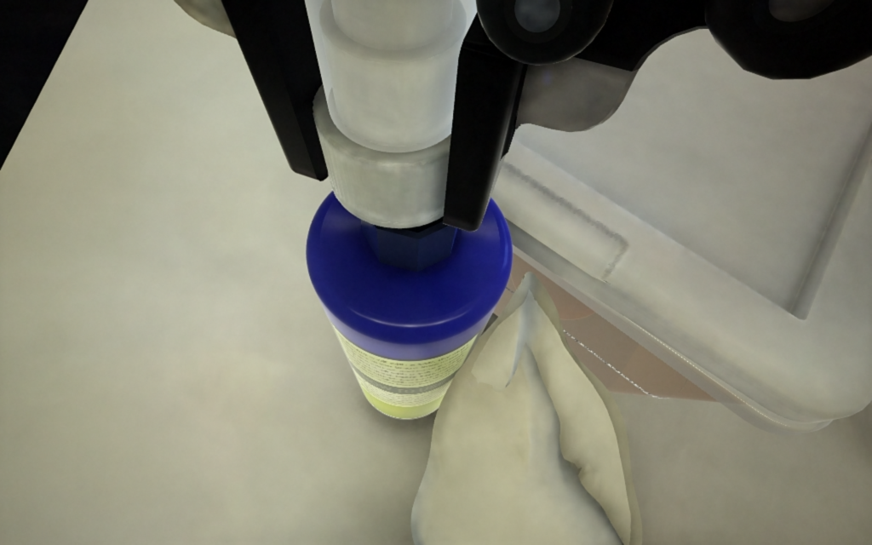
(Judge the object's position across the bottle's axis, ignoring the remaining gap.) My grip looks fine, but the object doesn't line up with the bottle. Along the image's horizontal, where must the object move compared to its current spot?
To the right of it.

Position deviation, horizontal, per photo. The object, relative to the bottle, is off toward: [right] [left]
Left

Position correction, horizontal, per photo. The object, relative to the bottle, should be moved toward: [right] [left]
Right

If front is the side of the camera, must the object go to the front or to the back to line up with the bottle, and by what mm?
To the front, 3.3 mm.
